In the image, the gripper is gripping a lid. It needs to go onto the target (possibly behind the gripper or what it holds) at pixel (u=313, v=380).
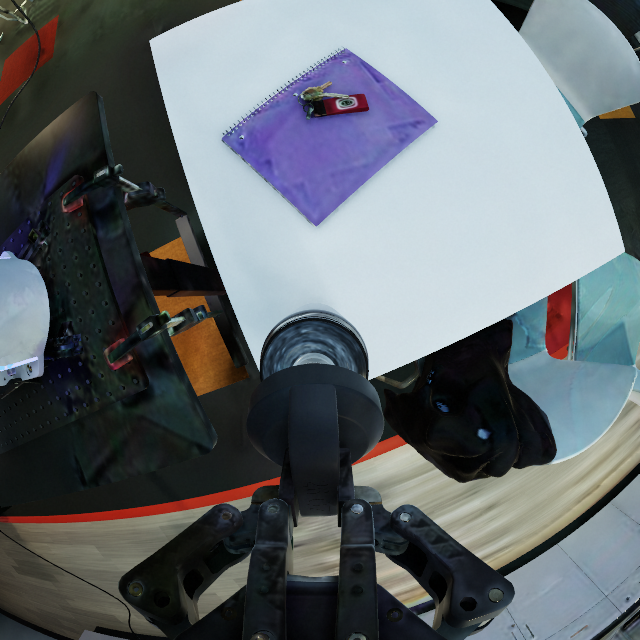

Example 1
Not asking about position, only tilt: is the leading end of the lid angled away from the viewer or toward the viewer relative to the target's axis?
Toward

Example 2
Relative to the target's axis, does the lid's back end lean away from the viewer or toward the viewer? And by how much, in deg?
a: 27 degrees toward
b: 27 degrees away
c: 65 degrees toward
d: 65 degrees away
b

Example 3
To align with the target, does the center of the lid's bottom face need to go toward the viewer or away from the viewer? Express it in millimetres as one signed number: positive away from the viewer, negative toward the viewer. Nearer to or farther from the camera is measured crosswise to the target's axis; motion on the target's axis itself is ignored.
-13.2

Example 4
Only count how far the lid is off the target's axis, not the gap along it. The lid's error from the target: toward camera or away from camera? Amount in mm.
Away from camera, 13.2 mm.

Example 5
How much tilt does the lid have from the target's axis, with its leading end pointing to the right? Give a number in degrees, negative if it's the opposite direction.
-2

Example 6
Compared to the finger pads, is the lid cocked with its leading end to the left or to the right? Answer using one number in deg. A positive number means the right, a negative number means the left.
-2
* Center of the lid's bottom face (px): [314, 413]
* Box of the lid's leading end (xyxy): [249, 363, 380, 450]
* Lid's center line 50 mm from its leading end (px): [317, 490]
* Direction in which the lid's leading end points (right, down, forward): [-0.03, -0.53, 0.85]
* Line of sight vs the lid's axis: 49 degrees
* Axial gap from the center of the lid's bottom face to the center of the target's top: 24.0 mm
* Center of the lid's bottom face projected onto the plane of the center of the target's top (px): [315, 399]
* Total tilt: 27 degrees
